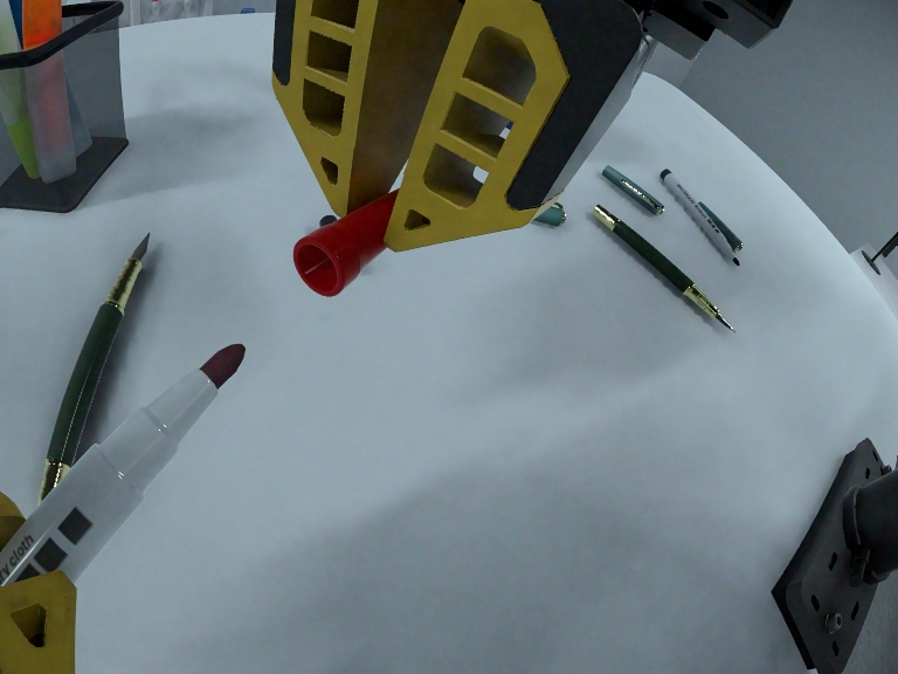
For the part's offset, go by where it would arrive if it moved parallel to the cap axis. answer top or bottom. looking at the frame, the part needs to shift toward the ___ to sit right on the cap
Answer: top

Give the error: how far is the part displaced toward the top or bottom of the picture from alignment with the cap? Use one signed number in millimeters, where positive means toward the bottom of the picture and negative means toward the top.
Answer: +3 mm

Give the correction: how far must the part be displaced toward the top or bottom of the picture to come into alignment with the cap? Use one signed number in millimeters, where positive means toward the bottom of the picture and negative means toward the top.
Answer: -3 mm

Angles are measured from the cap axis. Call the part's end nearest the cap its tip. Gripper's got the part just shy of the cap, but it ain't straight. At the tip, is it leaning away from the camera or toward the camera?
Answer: Toward

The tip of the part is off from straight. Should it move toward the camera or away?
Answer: away

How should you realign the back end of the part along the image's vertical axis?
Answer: Tilt it up

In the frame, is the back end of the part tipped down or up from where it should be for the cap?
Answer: down

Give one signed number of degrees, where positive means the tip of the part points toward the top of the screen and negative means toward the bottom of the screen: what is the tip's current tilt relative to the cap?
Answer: 3

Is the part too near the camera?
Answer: Yes

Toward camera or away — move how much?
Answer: 4 mm away from the camera.
